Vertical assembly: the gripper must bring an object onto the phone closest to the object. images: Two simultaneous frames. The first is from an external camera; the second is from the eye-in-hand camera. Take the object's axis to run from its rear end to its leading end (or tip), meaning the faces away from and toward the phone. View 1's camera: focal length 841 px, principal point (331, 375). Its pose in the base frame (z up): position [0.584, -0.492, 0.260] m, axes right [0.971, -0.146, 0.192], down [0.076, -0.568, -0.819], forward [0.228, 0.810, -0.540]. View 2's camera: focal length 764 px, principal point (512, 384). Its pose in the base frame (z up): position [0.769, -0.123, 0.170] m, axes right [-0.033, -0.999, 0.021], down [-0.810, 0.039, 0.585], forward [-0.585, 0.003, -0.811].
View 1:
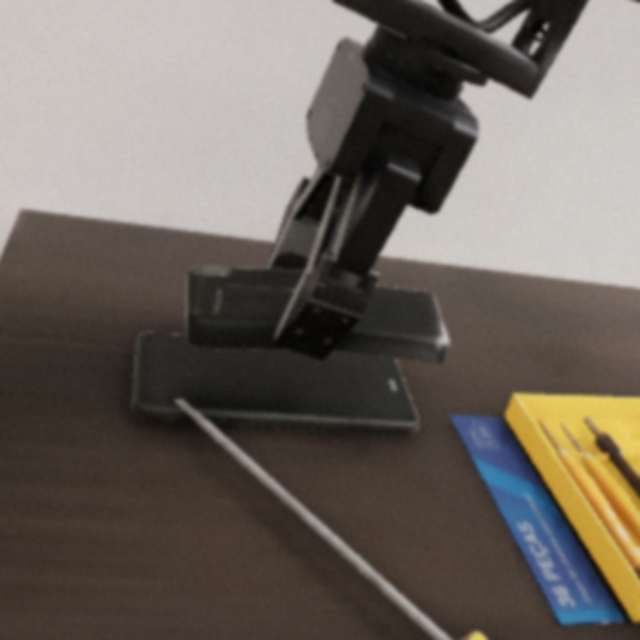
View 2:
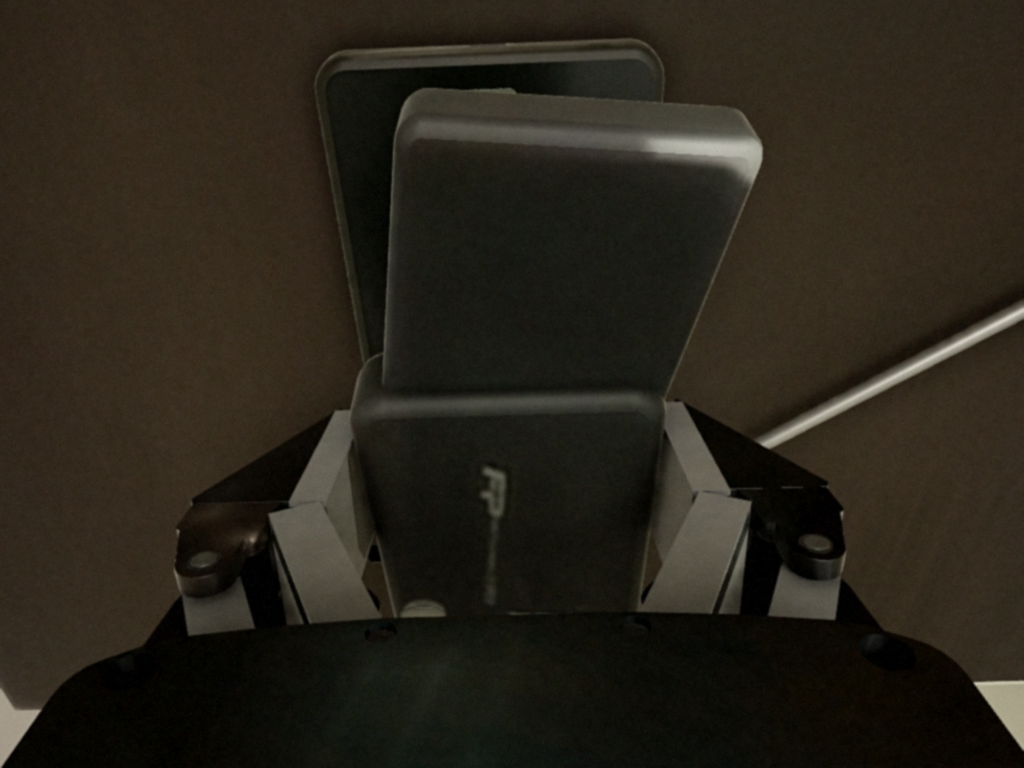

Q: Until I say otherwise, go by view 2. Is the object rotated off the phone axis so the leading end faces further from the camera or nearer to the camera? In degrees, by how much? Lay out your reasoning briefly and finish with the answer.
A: If it were straight, the object would be seen about 38° from end-on
It's seen about 42° from end-on
Its rear end leans 42 - 38 = 4° further from the camera, so its leading end points nearer to the camera
Answer: 4° nearer
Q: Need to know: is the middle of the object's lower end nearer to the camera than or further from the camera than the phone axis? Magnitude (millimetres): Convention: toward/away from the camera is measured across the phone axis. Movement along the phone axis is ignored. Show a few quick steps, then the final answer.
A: View 2: leading end at (518, 410), phone at (503, 363)
View 1: leading end at (312, 325), phone at (276, 376)
Let g be the gap along the axis, d the offset away from view 2's camera, and s the offset to the right in view 2
s ≈ 3.2 mm
In view 2 it looks 9.7 mm out along the axis: 0.56 g + 0.83 d - 0.01 s = 9.7
In view 1 it looks 29.4 mm out along the axis: 0.83 g - 0.1 d - 0.54 s = 29.4
Solving: g = 36.0 mm, d = -12.6 mm
Answer: 12.6 mm nearer
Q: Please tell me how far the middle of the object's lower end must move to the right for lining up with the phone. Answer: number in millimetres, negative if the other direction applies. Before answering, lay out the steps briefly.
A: Leading end at (518, 410), phone at (503, 363)
Gap along the axis ≈ 35.8 mm
Pushed straight on, it lands at (514, 320)
Its miss has a component of 12.8 px to the right
Scale that way ≈ 4.01 px/mm
Offset = 12.8 / 4.01 = 3.2 mm
Answer: -3.2
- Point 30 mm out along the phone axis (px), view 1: (285, 329)
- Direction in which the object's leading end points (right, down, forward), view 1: [-0.11, 0.83, 0.55]
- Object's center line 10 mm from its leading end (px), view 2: (519, 444)
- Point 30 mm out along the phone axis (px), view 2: (504, 439)
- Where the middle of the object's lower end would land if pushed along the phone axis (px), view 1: (300, 381)
